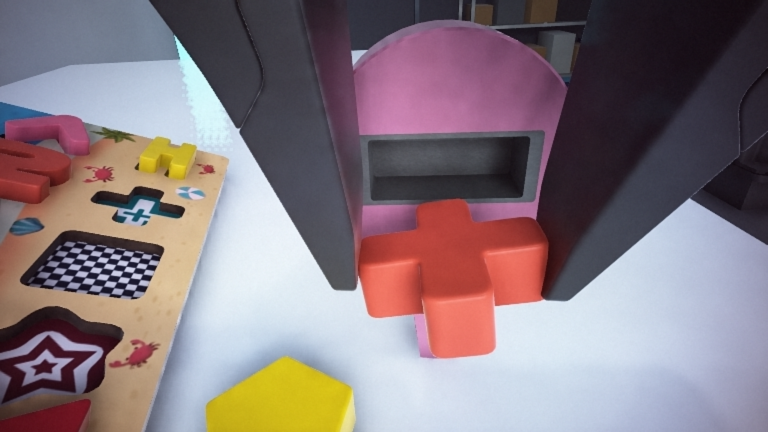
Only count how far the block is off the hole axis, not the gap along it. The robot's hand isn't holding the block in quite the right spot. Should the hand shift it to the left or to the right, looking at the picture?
It should shift it to the right.
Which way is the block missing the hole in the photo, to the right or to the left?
It's missing it to the left.
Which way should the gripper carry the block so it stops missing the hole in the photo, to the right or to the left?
It should carry it to the right.
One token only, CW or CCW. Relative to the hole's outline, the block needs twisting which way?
CW
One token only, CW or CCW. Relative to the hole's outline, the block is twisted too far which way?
CCW
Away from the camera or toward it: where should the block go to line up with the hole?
Toward it
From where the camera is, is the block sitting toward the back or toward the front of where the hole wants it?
back
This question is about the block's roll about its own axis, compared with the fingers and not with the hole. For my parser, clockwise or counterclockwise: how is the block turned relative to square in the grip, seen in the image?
counterclockwise
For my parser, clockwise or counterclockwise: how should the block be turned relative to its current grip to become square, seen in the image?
clockwise
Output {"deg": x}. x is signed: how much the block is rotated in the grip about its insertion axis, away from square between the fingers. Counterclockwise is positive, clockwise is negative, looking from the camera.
{"deg": 12}
